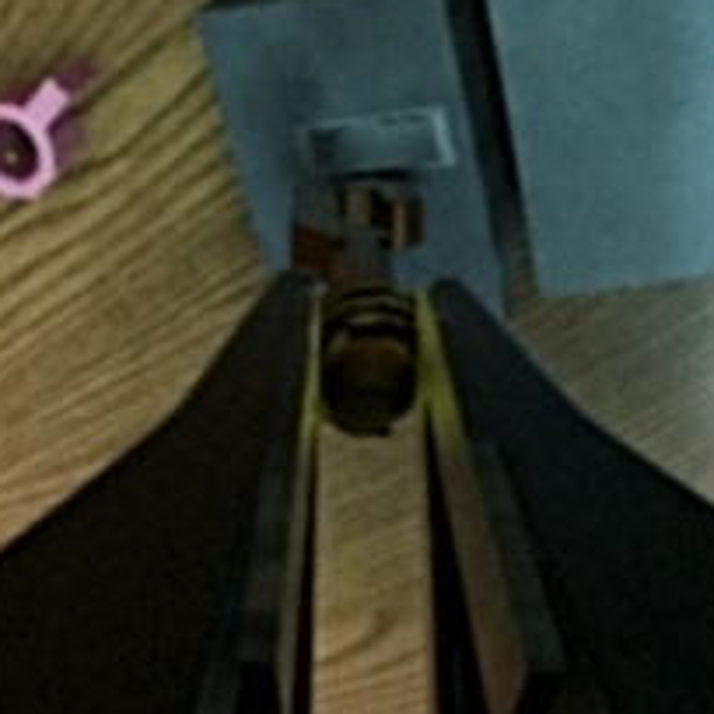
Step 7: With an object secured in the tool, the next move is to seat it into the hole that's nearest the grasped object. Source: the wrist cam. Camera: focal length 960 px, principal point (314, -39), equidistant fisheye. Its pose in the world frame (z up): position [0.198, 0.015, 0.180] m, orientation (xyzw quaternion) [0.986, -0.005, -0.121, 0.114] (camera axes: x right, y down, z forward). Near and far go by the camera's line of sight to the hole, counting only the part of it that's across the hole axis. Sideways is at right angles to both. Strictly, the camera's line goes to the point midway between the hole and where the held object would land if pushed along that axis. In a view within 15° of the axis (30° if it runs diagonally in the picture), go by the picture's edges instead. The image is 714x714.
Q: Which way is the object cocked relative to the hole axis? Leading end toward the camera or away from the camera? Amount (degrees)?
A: Away, 15.6°

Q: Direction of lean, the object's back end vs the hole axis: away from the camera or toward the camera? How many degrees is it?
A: Toward, 15.6°

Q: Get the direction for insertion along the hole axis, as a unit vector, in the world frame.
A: [0.00, 0.00, -1.00]

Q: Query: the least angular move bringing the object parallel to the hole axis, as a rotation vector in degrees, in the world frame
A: [12, -12, 0]

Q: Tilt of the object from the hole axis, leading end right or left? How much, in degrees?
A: Left, 7.0°

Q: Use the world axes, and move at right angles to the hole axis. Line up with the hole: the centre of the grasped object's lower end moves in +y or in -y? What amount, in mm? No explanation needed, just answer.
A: +y, 9.6 mm

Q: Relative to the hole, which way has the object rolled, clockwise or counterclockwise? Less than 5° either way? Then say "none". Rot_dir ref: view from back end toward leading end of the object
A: Clockwise

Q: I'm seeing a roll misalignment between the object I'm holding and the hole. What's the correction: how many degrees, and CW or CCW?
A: 11.5° CCW

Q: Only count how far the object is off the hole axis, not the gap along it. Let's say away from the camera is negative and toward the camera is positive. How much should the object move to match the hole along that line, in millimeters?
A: +9.8 mm

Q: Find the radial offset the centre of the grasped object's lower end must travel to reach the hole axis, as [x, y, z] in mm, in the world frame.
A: [2.5, 9.6, 0.0]

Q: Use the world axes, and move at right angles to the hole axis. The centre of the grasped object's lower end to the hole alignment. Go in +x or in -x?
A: +x

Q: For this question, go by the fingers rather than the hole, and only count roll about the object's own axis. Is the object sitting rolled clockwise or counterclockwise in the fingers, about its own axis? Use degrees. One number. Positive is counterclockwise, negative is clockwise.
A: 0.2
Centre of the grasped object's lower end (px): (357, 201)
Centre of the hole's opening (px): (373, 146)
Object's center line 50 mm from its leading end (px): (364, 311)
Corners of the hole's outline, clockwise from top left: (306, 130), (431, 112), (441, 161), (318, 176)
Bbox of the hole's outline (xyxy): [306, 112, 441, 176]
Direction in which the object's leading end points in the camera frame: [0.03, -0.03, 1.00]
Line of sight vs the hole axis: 26.3°
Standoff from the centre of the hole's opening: 2.5 mm
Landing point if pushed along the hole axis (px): (360, 195)
